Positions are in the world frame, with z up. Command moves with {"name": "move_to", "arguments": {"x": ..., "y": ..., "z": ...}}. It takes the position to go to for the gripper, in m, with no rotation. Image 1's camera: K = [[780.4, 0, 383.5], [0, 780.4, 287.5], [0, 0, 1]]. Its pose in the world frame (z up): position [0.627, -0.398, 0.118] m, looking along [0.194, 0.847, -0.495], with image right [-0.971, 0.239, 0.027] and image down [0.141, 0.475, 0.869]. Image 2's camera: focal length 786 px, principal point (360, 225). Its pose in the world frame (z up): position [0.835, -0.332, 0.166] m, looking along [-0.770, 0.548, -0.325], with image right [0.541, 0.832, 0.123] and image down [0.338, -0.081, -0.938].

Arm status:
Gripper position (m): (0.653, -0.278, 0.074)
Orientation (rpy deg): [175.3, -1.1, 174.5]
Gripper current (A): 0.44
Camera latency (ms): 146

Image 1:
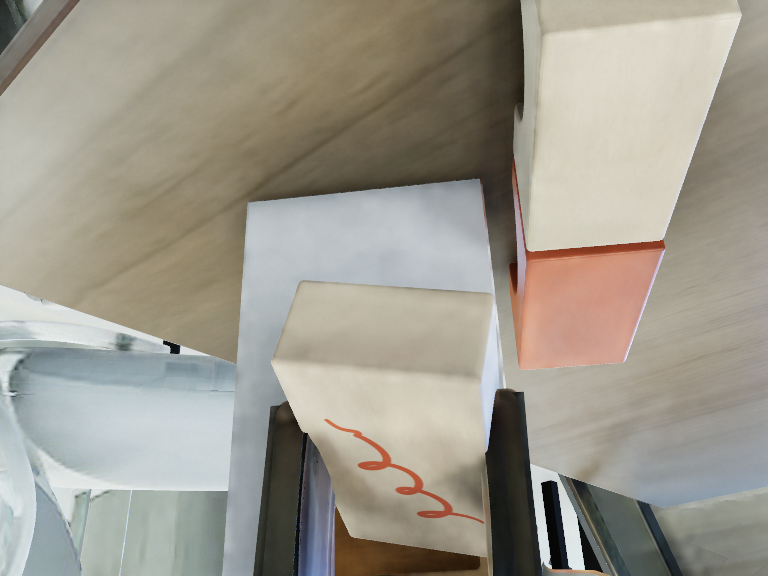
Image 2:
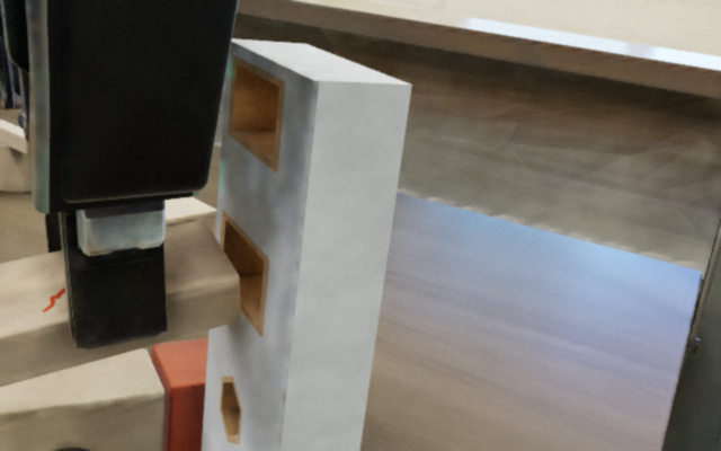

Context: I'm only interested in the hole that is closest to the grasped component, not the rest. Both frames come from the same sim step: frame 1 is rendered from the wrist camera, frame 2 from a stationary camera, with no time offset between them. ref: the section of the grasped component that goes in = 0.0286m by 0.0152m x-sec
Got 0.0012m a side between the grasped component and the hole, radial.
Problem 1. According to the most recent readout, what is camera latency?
146 ms
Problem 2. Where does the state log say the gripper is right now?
(0.653, -0.278, 0.074)
